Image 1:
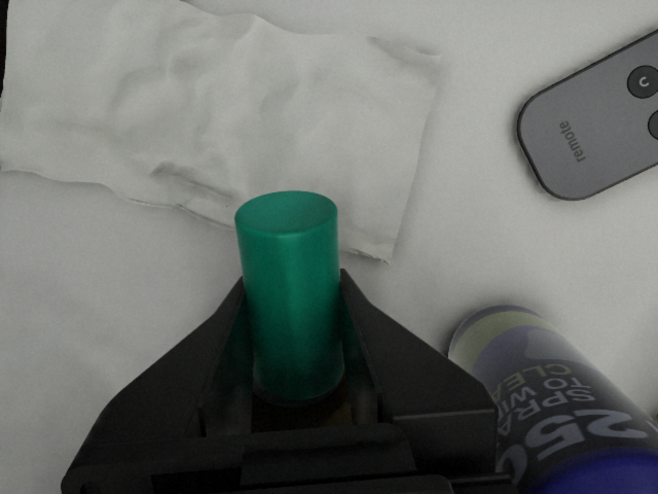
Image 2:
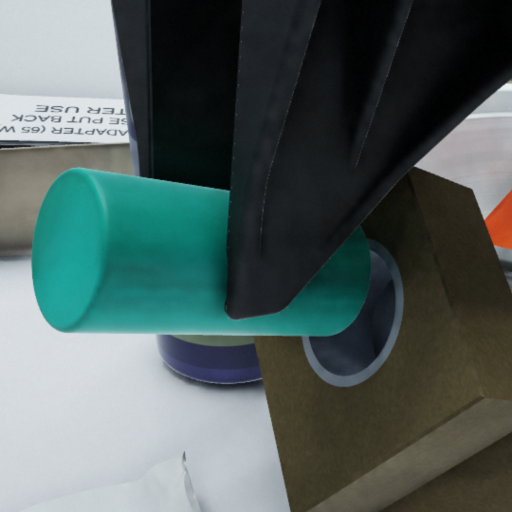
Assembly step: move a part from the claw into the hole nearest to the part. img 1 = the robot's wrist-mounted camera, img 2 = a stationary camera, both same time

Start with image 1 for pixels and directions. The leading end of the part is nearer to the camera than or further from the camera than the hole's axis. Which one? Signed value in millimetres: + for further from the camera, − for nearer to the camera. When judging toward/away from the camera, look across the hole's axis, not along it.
-7.9
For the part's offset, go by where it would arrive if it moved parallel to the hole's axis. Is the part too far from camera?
No
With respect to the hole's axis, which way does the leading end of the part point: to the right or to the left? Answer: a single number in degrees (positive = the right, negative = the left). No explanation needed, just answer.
1
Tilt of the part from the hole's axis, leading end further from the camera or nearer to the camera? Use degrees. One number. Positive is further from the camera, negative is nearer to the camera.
-7
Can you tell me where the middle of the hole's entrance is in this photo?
[295, 366]
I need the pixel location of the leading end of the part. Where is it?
[300, 368]
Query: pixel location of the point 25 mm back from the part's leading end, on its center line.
[294, 309]
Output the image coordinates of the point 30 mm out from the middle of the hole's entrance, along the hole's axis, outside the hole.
[289, 304]
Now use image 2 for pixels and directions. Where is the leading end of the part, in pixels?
[329, 271]
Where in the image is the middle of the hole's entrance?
[349, 311]
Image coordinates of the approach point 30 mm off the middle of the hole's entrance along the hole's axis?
[241, 289]
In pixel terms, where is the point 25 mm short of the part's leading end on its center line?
[235, 263]
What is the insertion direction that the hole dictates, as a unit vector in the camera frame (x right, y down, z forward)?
[0.63, 0.18, 0.75]
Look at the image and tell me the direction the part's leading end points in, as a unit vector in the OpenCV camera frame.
[0.65, 0.06, 0.76]
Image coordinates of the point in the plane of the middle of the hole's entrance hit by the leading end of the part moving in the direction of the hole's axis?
[353, 277]
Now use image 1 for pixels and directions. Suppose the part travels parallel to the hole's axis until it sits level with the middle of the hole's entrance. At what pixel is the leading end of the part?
[301, 383]
